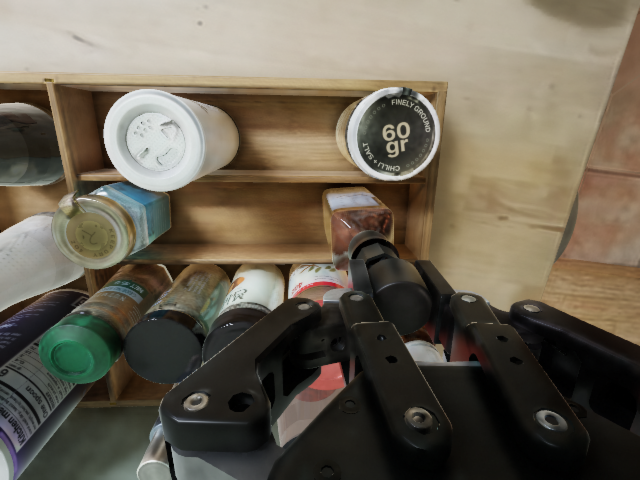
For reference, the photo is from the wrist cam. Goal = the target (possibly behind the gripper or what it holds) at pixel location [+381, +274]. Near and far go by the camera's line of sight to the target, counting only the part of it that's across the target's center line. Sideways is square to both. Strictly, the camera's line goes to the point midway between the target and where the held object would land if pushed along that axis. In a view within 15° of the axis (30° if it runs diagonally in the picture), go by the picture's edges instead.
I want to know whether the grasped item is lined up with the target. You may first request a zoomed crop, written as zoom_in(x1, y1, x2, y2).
zoom_in(330, 220, 430, 320)
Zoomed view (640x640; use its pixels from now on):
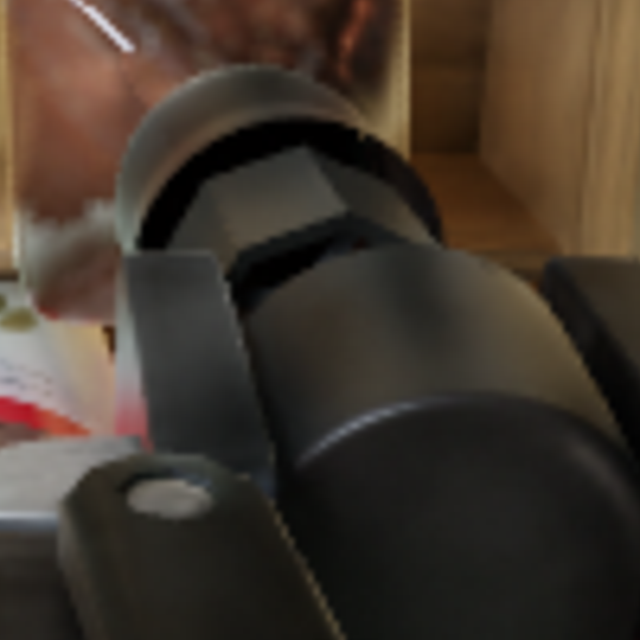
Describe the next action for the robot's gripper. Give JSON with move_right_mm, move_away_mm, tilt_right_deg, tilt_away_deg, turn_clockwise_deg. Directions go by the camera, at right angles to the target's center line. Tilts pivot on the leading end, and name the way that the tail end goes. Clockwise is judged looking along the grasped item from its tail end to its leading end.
{"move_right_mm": -1.8, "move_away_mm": -1.9, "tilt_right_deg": 7, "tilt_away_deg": -5, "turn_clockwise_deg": 0}
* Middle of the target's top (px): (330, 349)
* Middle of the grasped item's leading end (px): (392, 406)
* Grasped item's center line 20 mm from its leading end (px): (451, 577)
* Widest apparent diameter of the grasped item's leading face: 371 px
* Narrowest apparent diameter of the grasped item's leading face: 308 px
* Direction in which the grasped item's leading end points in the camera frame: [0.00, -0.43, 0.90]
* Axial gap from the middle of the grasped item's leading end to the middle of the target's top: 0.87 cm
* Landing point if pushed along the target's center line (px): (363, 357)
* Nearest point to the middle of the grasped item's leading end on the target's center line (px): (358, 397)
